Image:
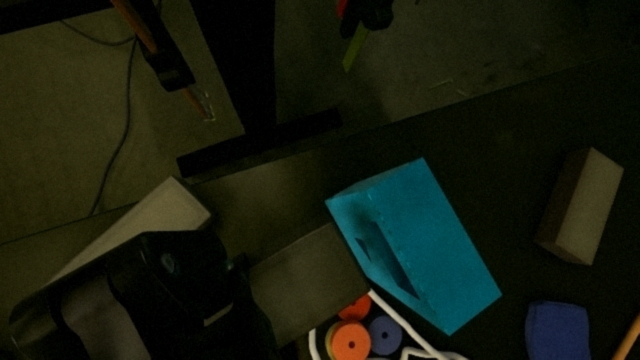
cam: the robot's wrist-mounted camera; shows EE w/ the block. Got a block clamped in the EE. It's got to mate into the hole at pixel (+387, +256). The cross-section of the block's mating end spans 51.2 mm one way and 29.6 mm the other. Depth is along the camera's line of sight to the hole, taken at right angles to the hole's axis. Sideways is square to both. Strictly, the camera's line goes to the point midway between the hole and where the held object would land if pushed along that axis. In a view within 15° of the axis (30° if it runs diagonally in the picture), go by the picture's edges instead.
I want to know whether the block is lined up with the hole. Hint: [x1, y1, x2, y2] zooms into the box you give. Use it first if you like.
[170, 100, 420, 350]
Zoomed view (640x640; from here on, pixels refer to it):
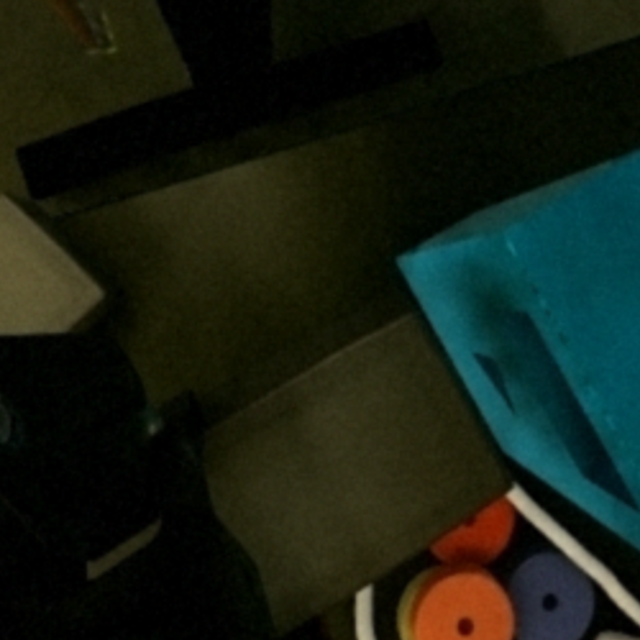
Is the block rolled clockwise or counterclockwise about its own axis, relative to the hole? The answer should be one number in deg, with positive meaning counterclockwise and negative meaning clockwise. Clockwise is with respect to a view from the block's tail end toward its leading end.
-10
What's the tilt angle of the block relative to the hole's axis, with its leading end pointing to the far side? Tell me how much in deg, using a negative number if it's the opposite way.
-4
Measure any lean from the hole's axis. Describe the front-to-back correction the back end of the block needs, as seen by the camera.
Leaning toward the camera
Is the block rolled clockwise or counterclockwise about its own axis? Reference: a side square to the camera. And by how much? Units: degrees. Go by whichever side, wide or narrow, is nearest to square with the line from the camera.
Clockwise, 23°
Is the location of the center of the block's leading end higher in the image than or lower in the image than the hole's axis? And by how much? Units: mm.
Higher, 17.8 mm
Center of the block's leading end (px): (453, 378)
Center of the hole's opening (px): (557, 401)
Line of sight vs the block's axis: 85°
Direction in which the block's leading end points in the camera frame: [0.86, -0.49, 0.12]
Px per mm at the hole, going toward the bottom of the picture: 4.3
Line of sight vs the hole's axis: 75°
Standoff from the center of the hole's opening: 19.7 mm
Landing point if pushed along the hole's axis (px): (519, 337)
